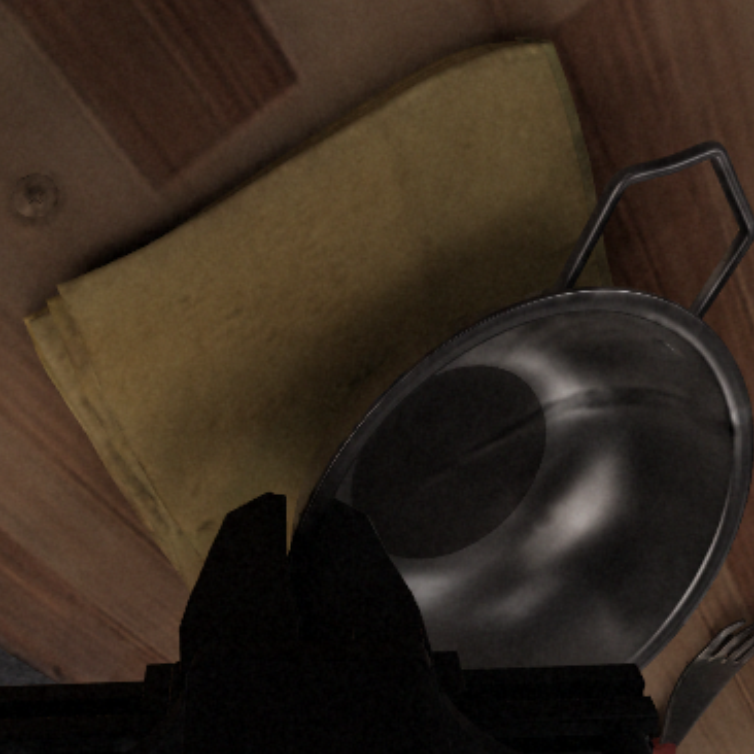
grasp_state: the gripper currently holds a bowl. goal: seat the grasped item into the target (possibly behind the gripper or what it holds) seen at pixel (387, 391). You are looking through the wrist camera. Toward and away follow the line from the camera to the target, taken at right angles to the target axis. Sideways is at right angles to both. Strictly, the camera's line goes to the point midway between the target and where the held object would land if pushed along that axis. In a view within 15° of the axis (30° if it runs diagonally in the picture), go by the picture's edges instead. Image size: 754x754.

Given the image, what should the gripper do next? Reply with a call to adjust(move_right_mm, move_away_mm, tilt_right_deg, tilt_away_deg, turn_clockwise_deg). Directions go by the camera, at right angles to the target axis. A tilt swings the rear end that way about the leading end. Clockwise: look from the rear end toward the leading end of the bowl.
adjust(0.0, -21.7, -4, 5, 0)
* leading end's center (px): (449, 463)
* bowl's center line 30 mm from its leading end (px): (532, 546)
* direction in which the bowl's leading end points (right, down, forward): [-0.39, -0.43, 0.82]
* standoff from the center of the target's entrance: 5.3 mm
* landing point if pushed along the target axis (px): (436, 448)
